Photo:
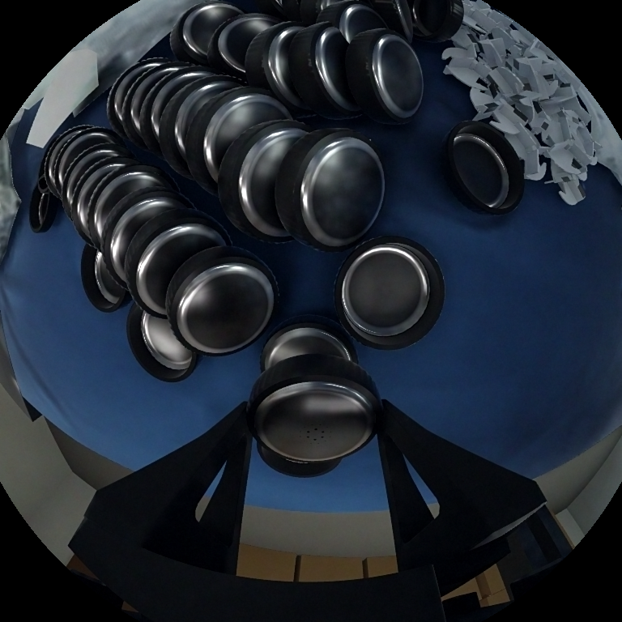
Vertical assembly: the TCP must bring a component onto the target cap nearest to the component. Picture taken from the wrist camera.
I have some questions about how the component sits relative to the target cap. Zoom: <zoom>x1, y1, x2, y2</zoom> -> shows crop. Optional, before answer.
<zoom>220, 320, 410, 510</zoom>
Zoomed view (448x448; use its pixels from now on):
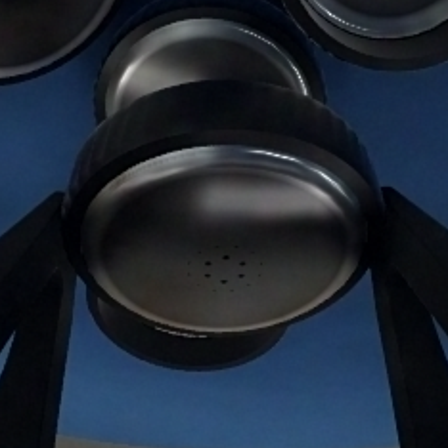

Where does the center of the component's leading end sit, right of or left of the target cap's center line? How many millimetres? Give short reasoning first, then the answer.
Leading end at (222, 204), target cap at (207, 124)
Gap along the axis ≈ 27.7 mm
Pushed straight on, it lands at (227, 133)
Its miss has a component of 20.8 px right
Scale that way ≈ 4.37 px/mm
Offset = 20.8 / 4.37 = 4.8 mm
So: 4.8 mm right

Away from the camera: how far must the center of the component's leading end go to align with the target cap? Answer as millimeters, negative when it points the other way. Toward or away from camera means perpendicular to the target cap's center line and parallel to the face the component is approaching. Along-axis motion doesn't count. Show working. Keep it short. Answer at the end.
Leading end at (222, 204), target cap at (207, 124)
Gap along the axis ≈ 27.7 mm
Pushed straight on, it lands at (227, 133)
Its miss has a component of 7.2 px farther from the camera
Scale that way ≈ 3.77 px/mm
Offset = 7.2 / 3.77 = 1.9 mm
So: -1.9

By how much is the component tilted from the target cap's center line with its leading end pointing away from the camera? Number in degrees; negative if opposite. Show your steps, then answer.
If it were straight, the component would be seen about 36° from end-on
It's seen about 44° from end-on
Its tail end leans 44 - 36 = 8° farther from the camera, so its leading end points closer to the camera
So: -8
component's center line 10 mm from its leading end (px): (223, 242)
